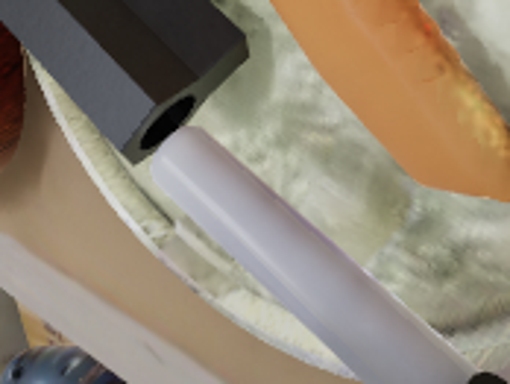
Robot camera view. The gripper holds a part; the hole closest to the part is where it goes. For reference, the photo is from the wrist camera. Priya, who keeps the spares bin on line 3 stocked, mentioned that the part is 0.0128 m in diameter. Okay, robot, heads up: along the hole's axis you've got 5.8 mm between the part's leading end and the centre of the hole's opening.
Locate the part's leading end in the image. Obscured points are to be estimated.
x=171, y=148
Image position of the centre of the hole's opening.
x=168, y=122
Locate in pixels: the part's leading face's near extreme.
x=162, y=140
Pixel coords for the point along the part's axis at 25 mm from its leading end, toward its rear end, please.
x=277, y=245
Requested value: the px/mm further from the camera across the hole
1.5
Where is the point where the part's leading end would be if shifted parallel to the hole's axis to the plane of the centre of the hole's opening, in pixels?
x=150, y=125
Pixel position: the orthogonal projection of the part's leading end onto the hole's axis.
x=188, y=144
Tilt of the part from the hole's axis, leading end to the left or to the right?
left
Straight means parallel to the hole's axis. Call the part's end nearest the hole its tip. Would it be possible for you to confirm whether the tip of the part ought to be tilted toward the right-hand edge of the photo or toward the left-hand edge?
It ought to be tilted toward the right-hand edge.
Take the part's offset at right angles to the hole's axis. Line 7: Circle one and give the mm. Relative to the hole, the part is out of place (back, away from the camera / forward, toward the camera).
Forward, toward the camera, 7 mm
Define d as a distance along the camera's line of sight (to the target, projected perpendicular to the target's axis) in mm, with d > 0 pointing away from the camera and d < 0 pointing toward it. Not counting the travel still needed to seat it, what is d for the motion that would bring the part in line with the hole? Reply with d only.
7
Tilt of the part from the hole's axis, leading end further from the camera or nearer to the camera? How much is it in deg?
3.5° further
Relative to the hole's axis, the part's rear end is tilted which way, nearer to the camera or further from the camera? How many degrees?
3.5° nearer
